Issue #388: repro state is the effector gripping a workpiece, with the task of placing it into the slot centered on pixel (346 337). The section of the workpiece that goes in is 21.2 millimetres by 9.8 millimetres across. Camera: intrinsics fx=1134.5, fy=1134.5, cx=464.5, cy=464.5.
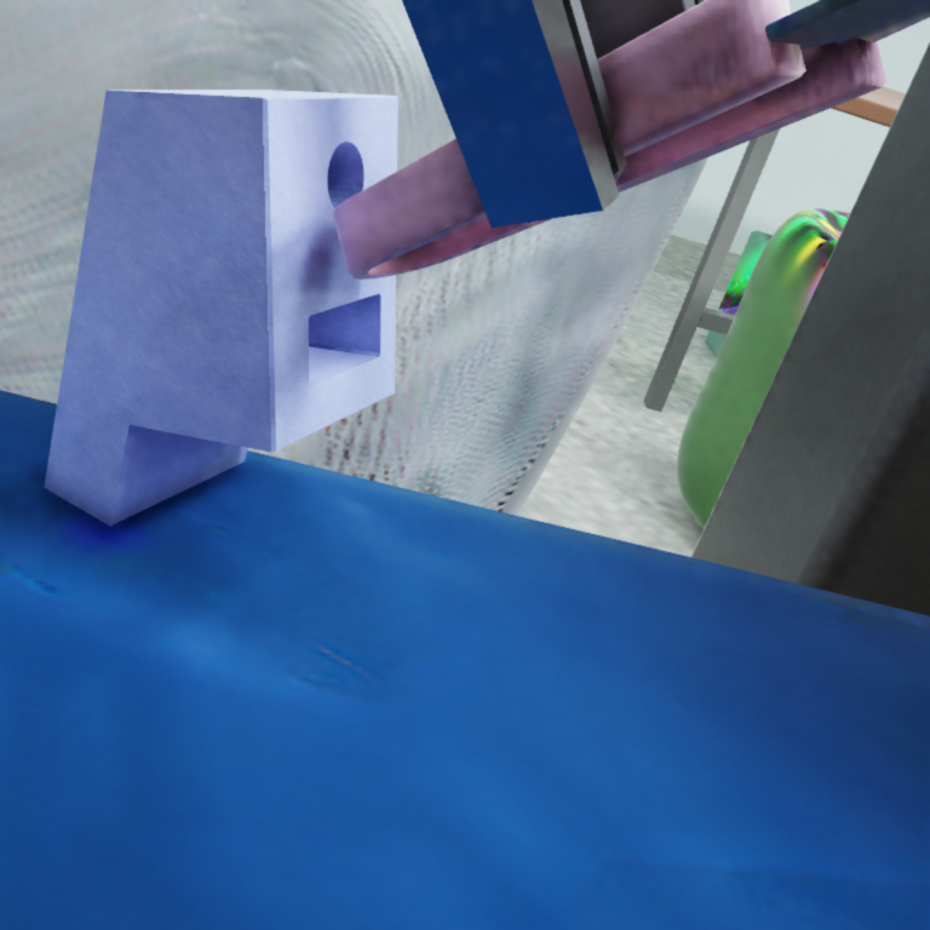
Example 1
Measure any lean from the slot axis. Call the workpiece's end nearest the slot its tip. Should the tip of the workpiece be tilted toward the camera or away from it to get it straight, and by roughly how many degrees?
Toward the camera, 21°

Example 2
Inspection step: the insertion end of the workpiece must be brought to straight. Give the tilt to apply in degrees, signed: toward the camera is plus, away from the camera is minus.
21°

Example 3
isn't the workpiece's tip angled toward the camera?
no

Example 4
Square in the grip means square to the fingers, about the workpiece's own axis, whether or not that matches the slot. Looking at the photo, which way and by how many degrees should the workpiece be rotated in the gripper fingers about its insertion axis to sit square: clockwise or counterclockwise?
counterclockwise, 22°

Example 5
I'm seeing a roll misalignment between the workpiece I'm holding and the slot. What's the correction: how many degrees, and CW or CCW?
5° CCW

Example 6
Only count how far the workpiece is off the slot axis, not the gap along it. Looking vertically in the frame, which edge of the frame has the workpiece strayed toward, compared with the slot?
The top edge

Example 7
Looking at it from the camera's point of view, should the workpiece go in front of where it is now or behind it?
behind

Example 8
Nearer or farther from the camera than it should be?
nearer

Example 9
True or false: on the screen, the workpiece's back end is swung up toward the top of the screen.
True

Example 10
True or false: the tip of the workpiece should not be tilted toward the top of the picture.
False
